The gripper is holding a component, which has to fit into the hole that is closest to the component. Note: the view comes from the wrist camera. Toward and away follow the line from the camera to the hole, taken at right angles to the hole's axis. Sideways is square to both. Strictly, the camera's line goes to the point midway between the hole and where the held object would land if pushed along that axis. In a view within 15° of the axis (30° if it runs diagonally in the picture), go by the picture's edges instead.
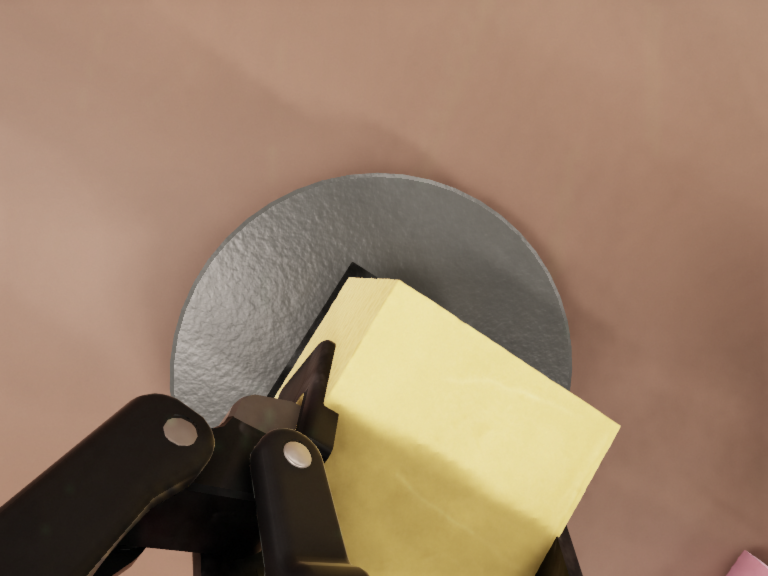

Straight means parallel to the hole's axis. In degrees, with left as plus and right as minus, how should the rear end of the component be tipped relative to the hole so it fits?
+8.1°

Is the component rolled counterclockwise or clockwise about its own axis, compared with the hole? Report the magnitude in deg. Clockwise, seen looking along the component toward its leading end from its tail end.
0.4° clockwise

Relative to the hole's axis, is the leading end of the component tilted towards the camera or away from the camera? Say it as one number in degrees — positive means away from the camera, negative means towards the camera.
3.4

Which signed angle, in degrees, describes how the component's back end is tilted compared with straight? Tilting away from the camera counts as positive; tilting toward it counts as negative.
-3.4°

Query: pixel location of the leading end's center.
(381, 410)

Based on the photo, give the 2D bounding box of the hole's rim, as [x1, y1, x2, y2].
[259, 261, 496, 489]

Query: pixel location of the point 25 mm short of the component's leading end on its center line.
(402, 432)

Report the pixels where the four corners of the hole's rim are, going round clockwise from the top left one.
(352, 261), (496, 352), (406, 489), (259, 407)

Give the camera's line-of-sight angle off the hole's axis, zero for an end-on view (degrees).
18.2

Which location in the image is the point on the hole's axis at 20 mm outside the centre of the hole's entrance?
(387, 396)

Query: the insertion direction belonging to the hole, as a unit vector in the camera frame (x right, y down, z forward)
[-0.13, -0.13, 0.98]

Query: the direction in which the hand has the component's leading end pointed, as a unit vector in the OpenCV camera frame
[-0.24, -0.02, 0.97]

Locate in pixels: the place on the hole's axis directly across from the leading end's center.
(392, 408)

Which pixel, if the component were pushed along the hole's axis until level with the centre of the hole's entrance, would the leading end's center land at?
(371, 380)
